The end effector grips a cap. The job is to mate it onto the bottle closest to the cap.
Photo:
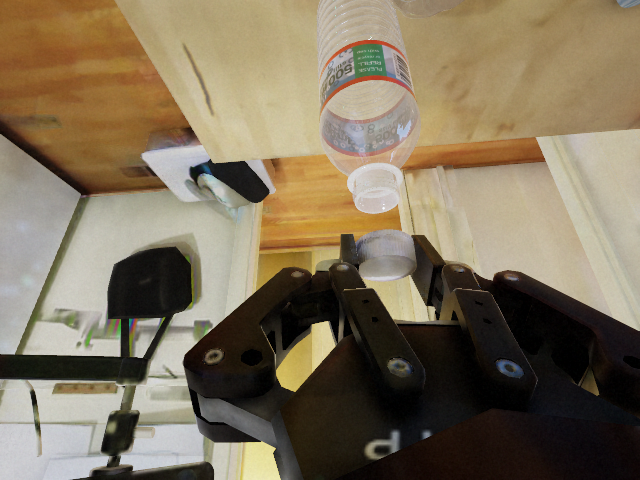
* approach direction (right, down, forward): [-0.01, -0.89, 0.46]
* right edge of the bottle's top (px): x=399, y=198

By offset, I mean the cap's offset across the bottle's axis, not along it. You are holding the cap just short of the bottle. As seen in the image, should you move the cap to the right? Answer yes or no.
No

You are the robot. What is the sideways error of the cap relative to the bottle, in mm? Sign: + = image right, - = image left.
+1 mm
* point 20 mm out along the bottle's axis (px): x=380, y=233
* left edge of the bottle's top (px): x=354, y=204
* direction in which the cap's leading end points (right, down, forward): [0.01, -0.84, 0.54]

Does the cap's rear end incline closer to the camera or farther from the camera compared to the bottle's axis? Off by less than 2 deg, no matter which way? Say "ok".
closer

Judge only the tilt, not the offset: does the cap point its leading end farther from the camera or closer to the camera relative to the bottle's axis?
farther
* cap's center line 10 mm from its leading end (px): x=385, y=261
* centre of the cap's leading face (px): x=383, y=244
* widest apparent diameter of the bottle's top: 45 px
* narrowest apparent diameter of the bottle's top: 24 px
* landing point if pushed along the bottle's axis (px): x=378, y=202
